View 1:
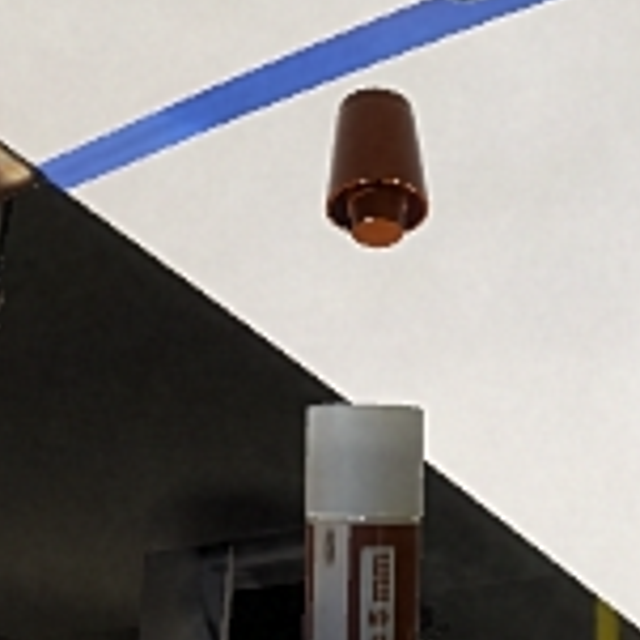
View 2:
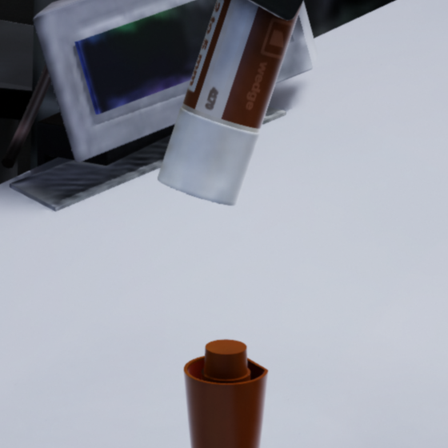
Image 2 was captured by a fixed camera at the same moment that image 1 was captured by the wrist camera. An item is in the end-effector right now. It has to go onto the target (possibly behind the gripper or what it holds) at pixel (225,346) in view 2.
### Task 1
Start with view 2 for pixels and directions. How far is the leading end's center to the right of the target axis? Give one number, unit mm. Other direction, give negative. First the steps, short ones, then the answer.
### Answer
Leading end at (196, 192), target at (225, 346)
Gap along the axis ≈ 37.6 mm
Pushed straight on, it lands at (195, 356)
Its miss has a component of 29.9 px left
Scale that way ≈ 4.57 px/mm
Offset = 29.9 / 4.57 = 6.5 mm
So: -6.5
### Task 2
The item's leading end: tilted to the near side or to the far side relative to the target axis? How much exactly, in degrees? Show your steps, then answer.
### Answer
If it were straight, the item would be seen about 72° from end-on
It's seen about 83° from end-on
Its rear end leans 83 - 72 = 11° to the far side, so its leading end points to the near side
So: 11° to the near side
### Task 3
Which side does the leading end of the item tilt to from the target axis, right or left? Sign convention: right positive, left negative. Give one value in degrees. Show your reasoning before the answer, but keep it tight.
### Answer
Leading end at (196, 192)
30 mm back along its center line: (240, 59)
If it were straight, that would be at (196, 57)
The difference has a component of 43.7 px right
At about 4.73 px/mm, that's 43.7 / 4.73 = 9.2 mm
Its rear end leans asin(9.2 / 30) = 18° that way, so its leading end points left
So: -18
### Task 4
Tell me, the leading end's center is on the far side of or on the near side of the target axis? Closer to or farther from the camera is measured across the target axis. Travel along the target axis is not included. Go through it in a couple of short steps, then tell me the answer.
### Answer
View 2: leading end at (196, 192), target at (225, 346)
View 1: leading end at (365, 407), target at (377, 234)
Let g be the gap along the axis, d the offset away from view 2's camera, and s the offset to the right in view 2
s ≈ -6.5 mm
In view 2 it looks 32.9 mm out along the axis: 0.93 g + 0.36 d = 32.9
In view 1 it looks -2.0 mm across the axis (right is positive): 0.85 d - 0.52 s = -2.0
Solving: g = 37.8 mm, d = -6.3 mm
So: Near side
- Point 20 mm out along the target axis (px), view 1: (378, 334)
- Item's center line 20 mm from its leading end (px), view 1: (363, 539)
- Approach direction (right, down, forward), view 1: [0.08, -0.91, 0.42]
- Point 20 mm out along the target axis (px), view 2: (226, 260)
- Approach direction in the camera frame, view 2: [0.01, 0.95, 0.30]
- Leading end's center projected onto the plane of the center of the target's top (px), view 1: (365, 204)
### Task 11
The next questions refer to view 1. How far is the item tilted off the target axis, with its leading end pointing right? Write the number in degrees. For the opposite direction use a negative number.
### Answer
0
